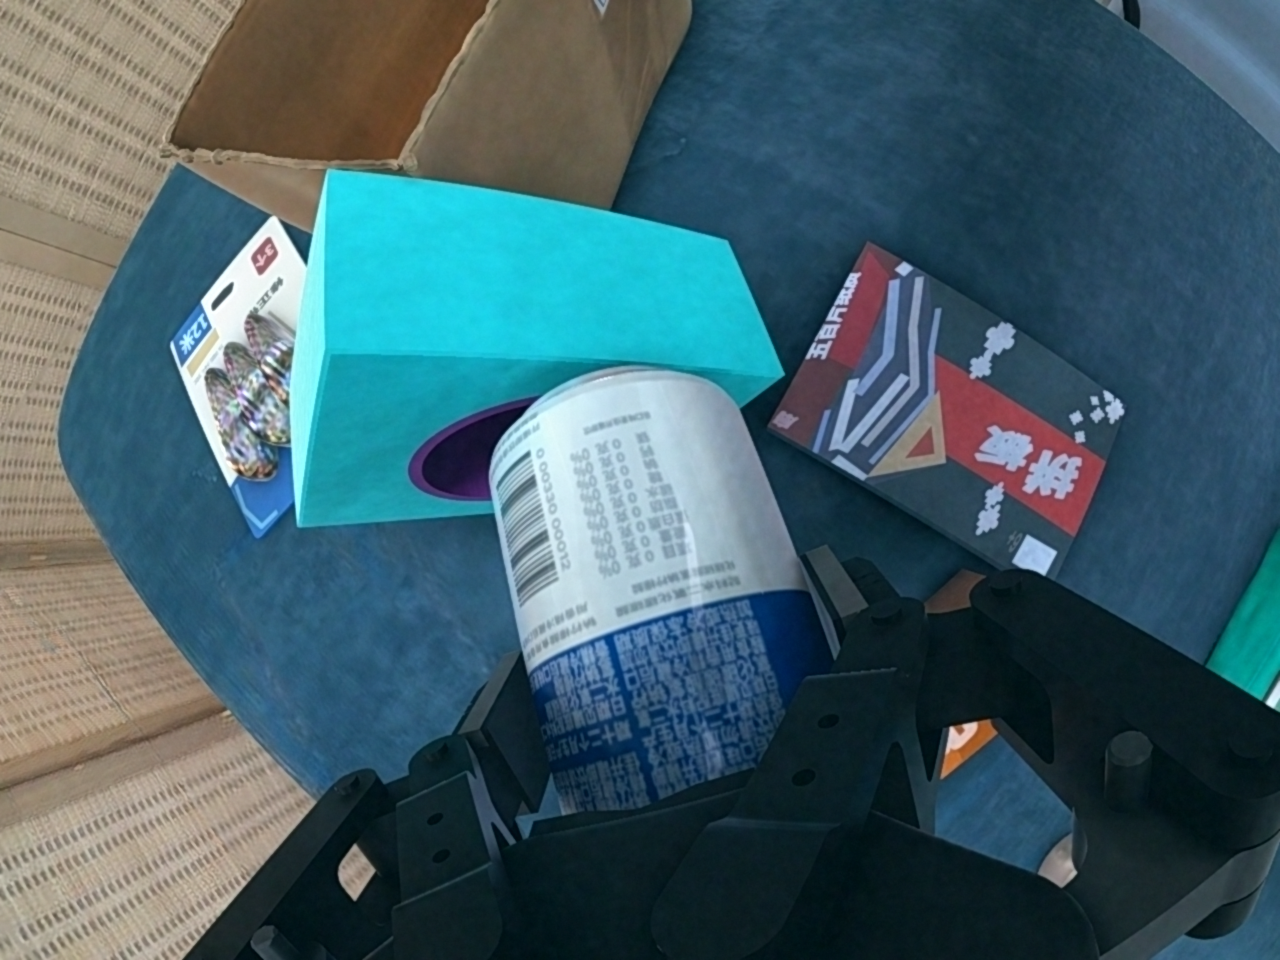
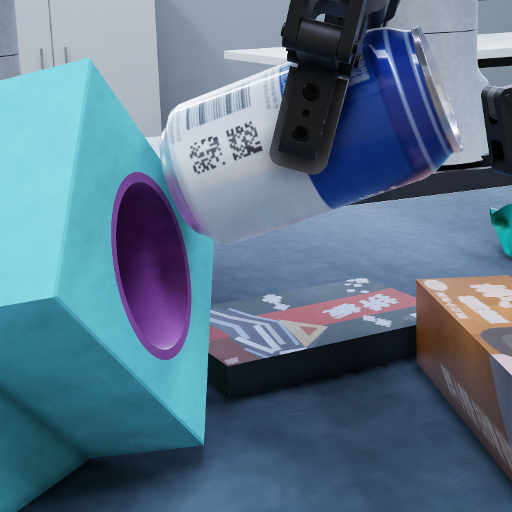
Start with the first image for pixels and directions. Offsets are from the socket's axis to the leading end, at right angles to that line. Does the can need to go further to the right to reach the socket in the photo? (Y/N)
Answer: N
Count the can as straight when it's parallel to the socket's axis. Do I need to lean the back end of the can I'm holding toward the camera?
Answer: No.
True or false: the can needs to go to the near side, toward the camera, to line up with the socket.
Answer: False
